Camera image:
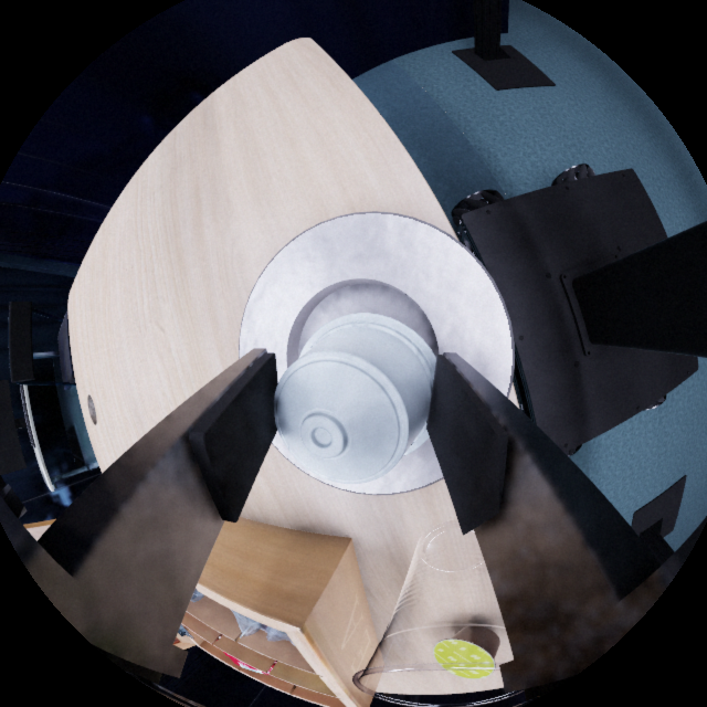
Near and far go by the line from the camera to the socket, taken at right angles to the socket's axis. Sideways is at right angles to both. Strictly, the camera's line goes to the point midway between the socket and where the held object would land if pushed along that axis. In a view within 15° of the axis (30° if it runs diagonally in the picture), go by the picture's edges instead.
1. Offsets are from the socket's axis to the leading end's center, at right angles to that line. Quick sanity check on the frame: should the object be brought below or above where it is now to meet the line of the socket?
Above

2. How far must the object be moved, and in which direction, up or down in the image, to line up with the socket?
12 mm up

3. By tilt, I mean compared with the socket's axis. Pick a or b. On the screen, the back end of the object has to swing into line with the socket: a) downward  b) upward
b

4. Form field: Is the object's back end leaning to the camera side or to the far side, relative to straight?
The back end leans 3.4° to the far side.

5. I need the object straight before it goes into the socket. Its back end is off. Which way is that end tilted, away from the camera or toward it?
Away from the camera.

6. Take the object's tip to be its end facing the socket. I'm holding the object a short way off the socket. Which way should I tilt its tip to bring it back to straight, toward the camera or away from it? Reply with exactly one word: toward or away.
away
